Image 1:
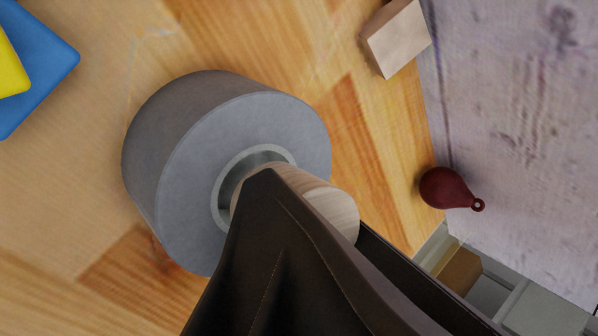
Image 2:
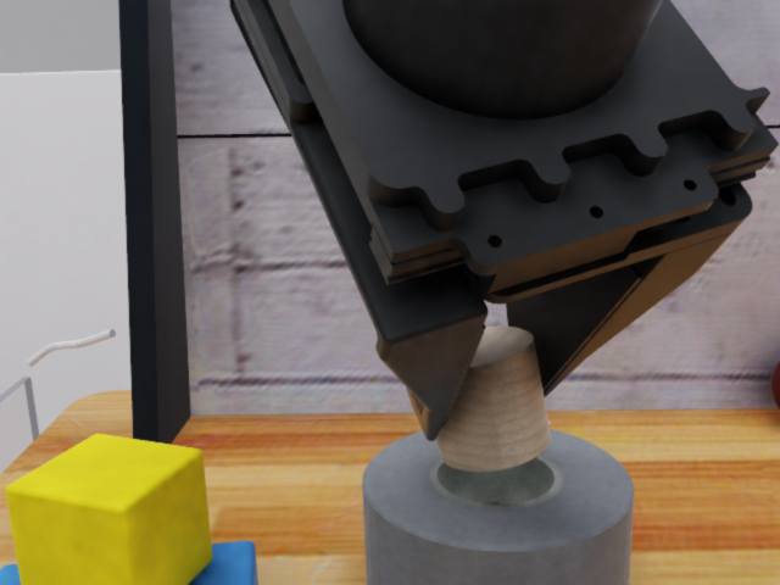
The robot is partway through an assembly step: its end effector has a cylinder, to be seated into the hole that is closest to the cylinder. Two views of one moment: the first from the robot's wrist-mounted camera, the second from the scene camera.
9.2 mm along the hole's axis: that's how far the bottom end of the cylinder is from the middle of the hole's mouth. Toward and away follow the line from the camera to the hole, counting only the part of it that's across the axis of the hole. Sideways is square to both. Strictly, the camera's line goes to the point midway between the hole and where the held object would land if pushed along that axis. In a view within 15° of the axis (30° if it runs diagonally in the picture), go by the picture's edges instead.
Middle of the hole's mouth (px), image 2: (495, 474)
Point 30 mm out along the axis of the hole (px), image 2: (495, 372)
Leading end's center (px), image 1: (270, 203)

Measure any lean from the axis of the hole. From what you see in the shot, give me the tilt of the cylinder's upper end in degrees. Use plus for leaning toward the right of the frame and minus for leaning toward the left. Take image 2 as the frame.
-10°

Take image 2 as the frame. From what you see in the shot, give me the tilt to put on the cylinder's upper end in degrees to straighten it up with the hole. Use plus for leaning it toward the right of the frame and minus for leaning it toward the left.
10°
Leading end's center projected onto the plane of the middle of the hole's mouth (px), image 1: (256, 192)
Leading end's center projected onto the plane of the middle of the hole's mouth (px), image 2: (494, 475)
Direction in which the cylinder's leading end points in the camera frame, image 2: [0.21, 0.95, 0.24]
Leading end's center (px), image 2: (494, 444)
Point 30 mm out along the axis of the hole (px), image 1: (309, 232)
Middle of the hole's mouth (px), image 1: (257, 191)
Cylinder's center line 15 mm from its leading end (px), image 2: (484, 394)
